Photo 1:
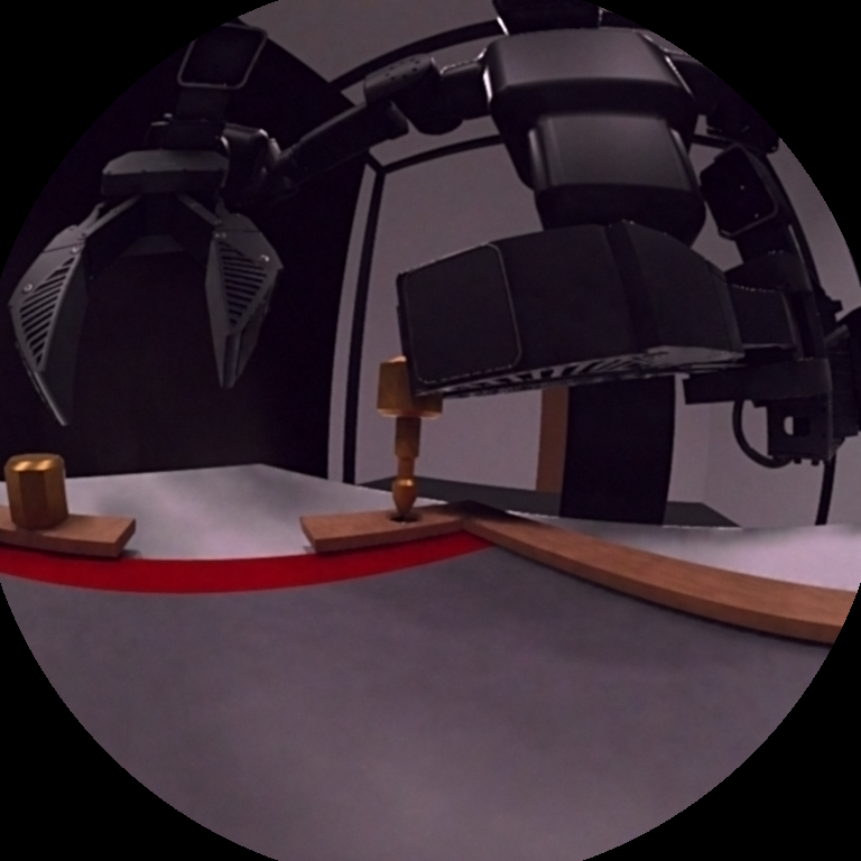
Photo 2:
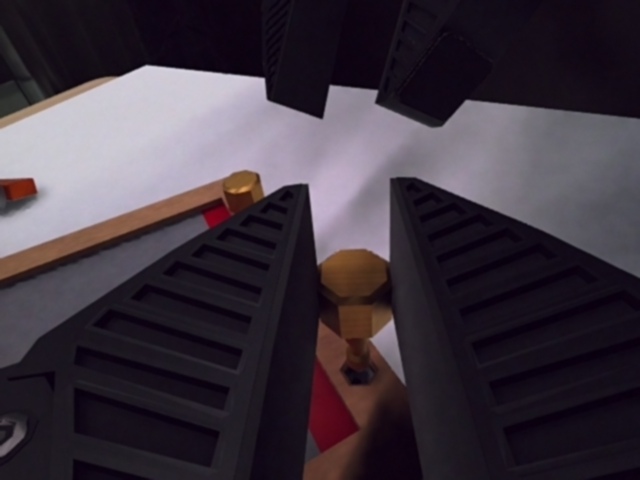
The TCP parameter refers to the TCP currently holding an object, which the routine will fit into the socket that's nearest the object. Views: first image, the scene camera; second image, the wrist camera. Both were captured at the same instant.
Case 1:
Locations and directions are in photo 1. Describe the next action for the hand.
It's lined up and straight, so guide it straight in.
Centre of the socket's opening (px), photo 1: (403, 517)
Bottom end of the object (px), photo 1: (403, 513)
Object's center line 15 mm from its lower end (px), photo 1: (406, 452)
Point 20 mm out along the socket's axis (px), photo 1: (407, 435)
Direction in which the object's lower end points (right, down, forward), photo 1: [-0.06, 1.00, 0.00]
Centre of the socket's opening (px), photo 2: (359, 369)
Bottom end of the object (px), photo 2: (359, 367)
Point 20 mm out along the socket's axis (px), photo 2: (354, 323)
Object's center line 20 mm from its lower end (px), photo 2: (356, 321)
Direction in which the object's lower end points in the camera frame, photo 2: [0.10, 0.74, 0.67]
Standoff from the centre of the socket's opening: 0.9 mm
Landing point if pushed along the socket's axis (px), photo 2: (359, 369)
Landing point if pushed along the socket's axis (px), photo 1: (403, 517)

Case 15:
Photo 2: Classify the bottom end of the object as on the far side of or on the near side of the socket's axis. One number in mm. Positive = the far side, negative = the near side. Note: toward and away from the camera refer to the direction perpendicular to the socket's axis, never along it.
0.1

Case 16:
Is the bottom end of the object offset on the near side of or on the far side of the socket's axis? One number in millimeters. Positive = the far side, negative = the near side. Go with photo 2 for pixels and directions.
0.1
